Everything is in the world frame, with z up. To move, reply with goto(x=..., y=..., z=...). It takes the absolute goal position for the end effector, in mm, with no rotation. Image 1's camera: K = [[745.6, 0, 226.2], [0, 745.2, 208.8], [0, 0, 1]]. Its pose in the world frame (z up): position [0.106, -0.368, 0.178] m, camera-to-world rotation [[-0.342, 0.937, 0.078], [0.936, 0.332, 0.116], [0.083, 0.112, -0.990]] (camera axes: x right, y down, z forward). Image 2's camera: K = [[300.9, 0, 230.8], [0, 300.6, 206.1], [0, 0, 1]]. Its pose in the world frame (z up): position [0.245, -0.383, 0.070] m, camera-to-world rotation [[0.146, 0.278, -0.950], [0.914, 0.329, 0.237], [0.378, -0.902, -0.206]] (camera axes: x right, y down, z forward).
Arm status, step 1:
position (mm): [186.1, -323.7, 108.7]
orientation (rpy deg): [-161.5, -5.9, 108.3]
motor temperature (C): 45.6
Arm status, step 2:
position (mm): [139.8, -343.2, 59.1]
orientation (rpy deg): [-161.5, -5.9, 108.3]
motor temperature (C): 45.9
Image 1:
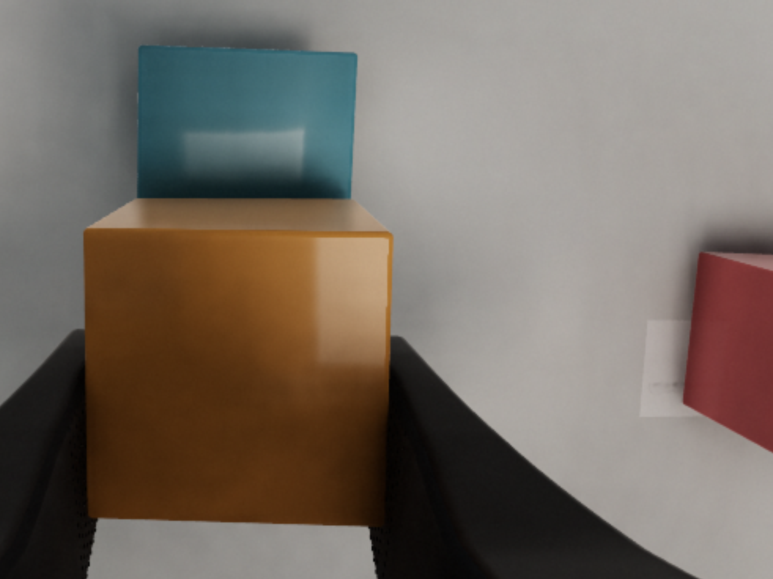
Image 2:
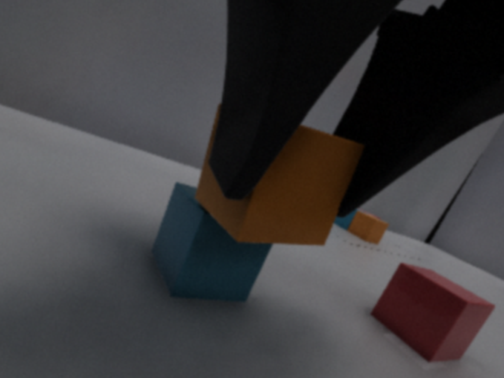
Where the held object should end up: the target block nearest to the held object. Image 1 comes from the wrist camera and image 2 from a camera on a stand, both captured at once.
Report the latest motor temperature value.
45.9 C

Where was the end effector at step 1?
[186.1, -323.7, 108.7]

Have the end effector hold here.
goto(x=139.8, y=-343.2, z=59.1)
